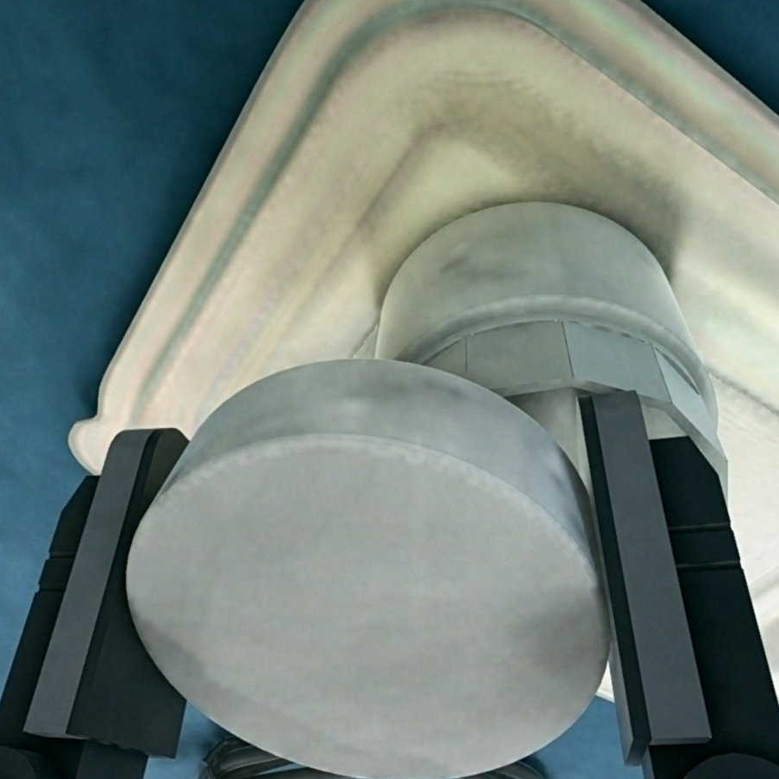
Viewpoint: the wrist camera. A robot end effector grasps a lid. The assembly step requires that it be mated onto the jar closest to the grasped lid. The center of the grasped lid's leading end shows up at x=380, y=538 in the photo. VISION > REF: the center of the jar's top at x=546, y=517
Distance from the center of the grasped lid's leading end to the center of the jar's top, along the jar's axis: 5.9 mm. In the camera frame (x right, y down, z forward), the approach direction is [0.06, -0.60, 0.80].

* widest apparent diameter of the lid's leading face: 423 px
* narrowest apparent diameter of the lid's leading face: 315 px
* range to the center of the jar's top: 10.6 cm
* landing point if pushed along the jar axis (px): x=384, y=503
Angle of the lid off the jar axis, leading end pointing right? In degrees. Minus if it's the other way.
+4
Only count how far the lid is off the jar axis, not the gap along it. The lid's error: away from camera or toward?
Toward the camera.
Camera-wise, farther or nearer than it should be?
Nearer
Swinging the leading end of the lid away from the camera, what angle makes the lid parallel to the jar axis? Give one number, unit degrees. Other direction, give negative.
-7
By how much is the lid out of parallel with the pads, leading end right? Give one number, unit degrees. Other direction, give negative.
0
